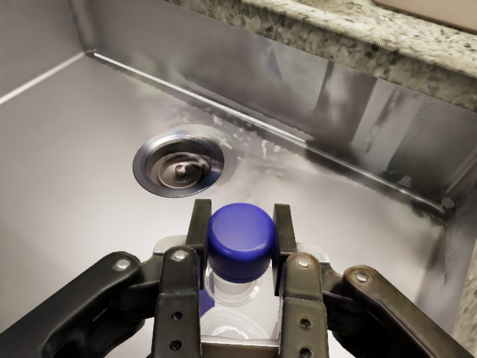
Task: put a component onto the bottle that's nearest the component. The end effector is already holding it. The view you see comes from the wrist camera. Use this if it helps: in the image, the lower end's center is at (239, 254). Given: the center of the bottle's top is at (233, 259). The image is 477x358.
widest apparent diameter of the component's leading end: 64 px
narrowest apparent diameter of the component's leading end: 56 px
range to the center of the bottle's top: 17.6 cm
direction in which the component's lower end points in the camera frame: [-0.05, 0.68, 0.73]
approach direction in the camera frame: [-0.03, 0.64, 0.77]
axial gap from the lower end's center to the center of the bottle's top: 7 mm
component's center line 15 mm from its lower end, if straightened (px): (240, 237)
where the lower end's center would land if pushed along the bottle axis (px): (238, 260)
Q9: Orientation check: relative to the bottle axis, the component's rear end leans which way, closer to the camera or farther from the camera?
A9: farther
